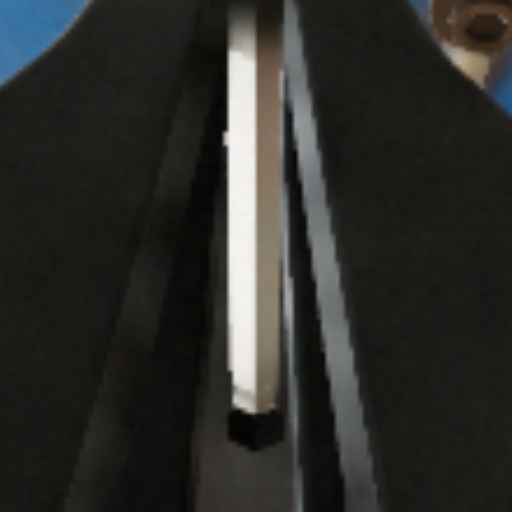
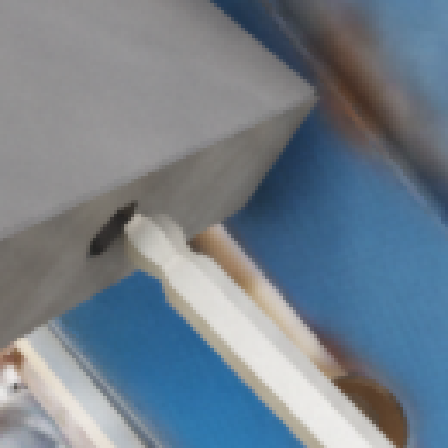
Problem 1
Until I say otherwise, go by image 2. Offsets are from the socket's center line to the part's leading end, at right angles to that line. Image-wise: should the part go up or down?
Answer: Down
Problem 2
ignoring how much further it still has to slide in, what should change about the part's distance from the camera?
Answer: make it closer
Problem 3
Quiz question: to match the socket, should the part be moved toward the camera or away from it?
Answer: Toward it
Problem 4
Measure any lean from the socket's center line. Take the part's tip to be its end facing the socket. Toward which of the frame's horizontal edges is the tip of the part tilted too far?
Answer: Toward the top edge
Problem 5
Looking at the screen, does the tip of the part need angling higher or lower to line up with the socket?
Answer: Lower
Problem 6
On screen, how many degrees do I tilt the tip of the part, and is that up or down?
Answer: 5°, down
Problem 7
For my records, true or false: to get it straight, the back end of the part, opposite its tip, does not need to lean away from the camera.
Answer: False
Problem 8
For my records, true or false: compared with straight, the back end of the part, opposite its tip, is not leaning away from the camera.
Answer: True
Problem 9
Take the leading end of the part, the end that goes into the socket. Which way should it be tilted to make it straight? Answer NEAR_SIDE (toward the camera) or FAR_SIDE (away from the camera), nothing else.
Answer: NEAR_SIDE
